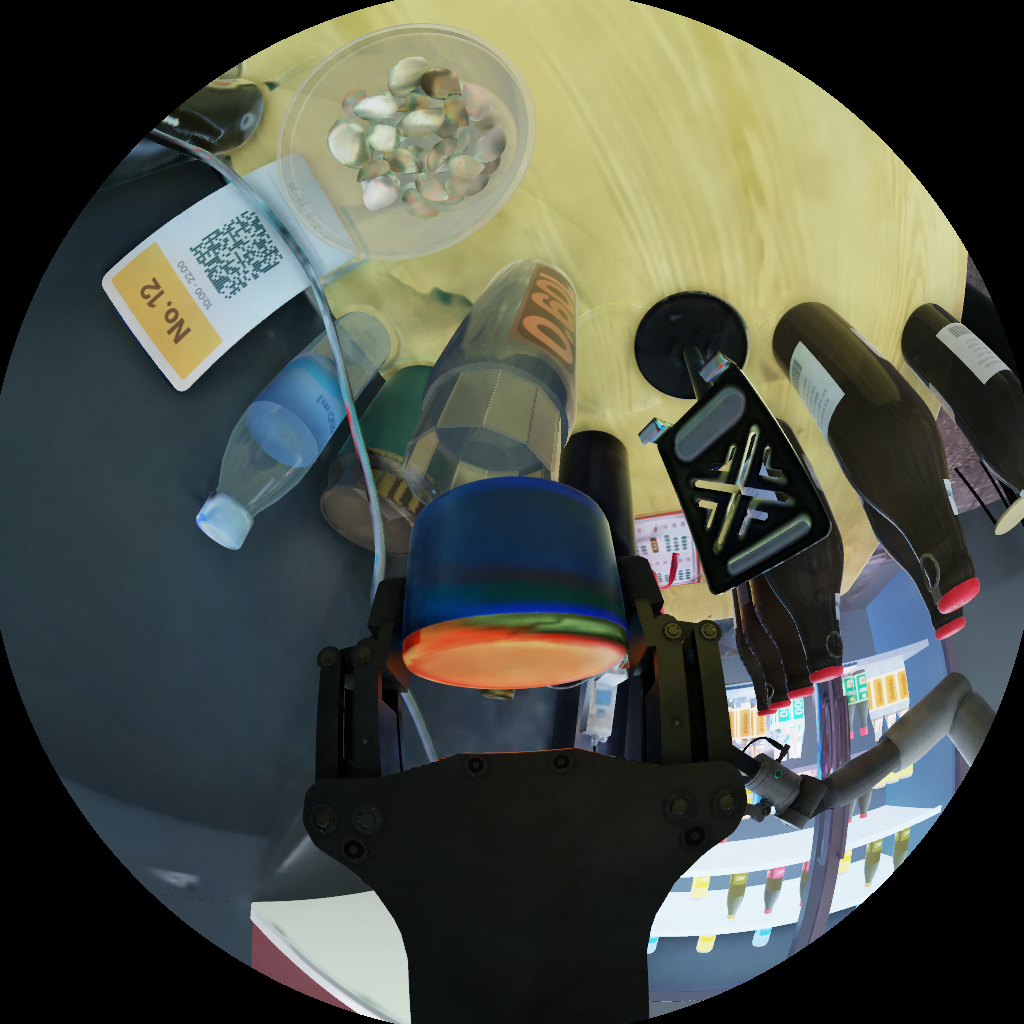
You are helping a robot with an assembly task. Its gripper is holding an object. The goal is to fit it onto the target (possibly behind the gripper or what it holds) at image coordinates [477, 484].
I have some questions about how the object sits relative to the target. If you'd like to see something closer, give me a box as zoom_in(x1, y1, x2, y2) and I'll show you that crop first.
zoom_in(330, 350, 780, 800)
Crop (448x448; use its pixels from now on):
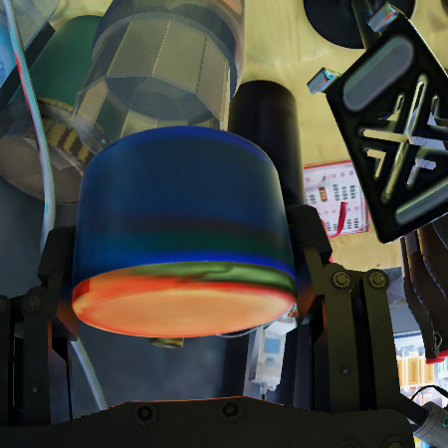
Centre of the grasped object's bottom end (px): (179, 193)
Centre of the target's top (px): (146, 134)
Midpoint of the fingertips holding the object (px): (181, 232)
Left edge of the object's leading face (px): (80, 186)
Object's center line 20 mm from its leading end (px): (182, 250)
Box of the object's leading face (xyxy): [81, 124, 276, 236]
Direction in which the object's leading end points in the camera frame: [-0.04, -0.79, 0.62]
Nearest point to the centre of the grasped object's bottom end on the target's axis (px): (133, 182)

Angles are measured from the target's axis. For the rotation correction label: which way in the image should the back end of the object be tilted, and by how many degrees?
Left, 10°

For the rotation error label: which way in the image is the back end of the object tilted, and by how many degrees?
Right, 10°

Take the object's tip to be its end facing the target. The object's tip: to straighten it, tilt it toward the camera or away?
Toward, by 3°.

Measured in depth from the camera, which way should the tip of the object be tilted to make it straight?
Toward the camera

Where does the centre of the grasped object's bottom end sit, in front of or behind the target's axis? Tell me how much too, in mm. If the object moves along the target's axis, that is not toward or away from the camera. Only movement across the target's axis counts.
0.1 mm behind

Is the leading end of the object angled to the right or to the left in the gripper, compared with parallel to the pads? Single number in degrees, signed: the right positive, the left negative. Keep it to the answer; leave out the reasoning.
0
